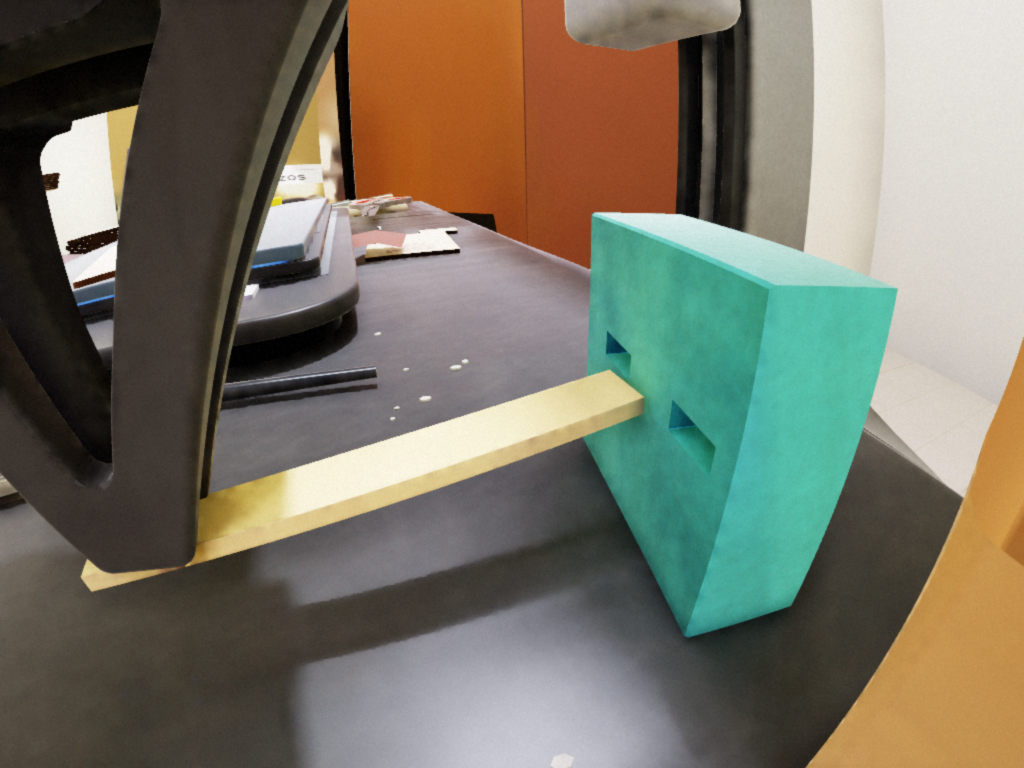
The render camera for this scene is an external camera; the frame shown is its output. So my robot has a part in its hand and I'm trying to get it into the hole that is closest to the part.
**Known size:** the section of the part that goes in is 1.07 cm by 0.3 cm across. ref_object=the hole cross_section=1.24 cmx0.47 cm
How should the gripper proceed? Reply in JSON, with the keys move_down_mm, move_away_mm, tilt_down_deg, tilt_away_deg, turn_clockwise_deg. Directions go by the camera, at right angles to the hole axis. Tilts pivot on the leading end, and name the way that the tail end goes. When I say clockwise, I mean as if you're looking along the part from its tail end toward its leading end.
{"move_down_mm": -6.0, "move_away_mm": 6.1, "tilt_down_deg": -11, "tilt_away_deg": 12, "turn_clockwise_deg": -2}
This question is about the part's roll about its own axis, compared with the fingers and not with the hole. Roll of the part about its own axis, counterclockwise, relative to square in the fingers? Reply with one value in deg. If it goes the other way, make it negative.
-5
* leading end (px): (627, 390)
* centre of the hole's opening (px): (617, 354)
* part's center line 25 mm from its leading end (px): (485, 438)
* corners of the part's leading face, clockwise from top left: (609, 369), (647, 395), (647, 412), (609, 384)
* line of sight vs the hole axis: 70°
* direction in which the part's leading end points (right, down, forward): [0.91, -0.27, 0.32]
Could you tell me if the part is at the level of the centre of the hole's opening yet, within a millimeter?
yes
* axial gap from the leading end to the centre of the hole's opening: 0.9 mm
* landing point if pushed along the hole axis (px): (632, 389)
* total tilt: 16°
